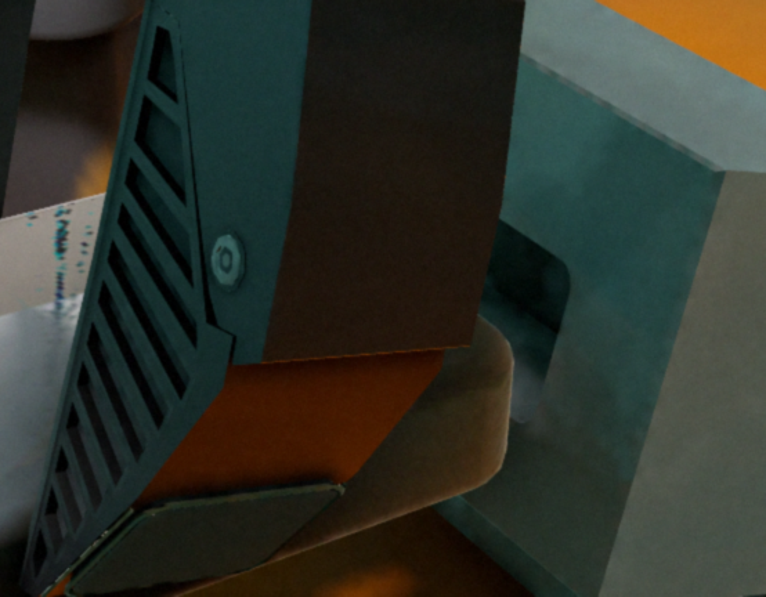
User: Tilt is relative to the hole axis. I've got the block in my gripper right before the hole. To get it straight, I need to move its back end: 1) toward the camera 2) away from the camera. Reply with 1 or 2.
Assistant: 1

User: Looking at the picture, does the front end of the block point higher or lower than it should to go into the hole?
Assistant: higher

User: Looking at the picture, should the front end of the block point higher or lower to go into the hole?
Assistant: lower

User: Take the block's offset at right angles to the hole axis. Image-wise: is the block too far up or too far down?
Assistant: Too far down

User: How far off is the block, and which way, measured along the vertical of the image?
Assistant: 7 mm toward the bottom

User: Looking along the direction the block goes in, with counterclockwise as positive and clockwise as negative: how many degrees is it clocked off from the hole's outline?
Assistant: -3°

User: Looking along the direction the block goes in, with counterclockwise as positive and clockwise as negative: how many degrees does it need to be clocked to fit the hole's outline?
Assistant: 3°

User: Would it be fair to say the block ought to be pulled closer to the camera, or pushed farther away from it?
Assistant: pushed

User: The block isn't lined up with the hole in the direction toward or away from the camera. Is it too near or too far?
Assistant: Too near

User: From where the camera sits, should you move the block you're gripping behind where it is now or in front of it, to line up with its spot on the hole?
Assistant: Behind
